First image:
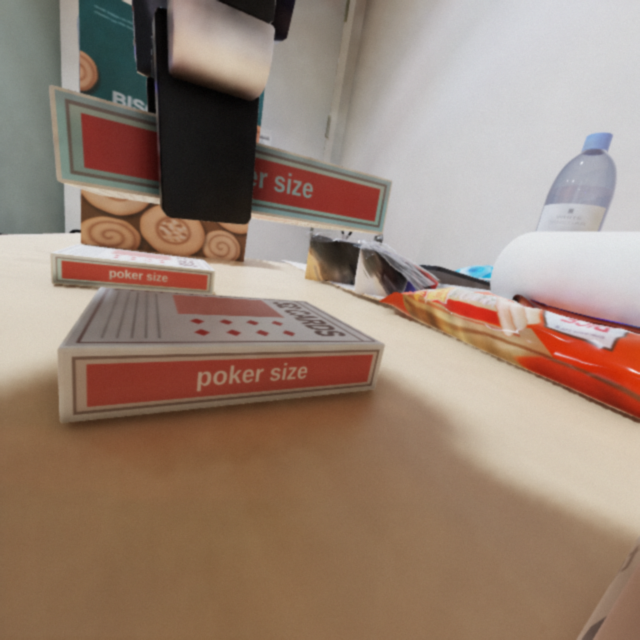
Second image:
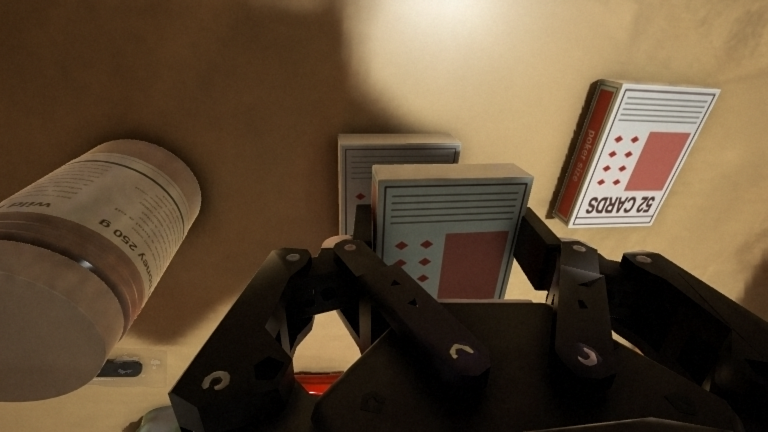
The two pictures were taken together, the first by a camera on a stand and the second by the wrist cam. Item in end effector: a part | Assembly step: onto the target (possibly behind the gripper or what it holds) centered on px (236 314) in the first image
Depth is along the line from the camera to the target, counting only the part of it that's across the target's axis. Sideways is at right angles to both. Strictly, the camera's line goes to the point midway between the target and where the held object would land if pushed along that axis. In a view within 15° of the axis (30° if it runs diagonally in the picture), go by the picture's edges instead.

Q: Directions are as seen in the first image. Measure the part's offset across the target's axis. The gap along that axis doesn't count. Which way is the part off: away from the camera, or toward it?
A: away

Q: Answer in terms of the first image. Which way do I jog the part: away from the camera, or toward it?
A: toward

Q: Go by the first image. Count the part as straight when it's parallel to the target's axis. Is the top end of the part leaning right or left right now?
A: Left

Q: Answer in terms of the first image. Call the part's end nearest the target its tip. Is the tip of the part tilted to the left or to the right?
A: The tip is tilted to the right.

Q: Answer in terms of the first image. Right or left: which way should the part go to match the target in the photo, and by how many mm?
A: Right, 4 mm

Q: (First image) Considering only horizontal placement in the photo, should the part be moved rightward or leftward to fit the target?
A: It should be moved rightward.
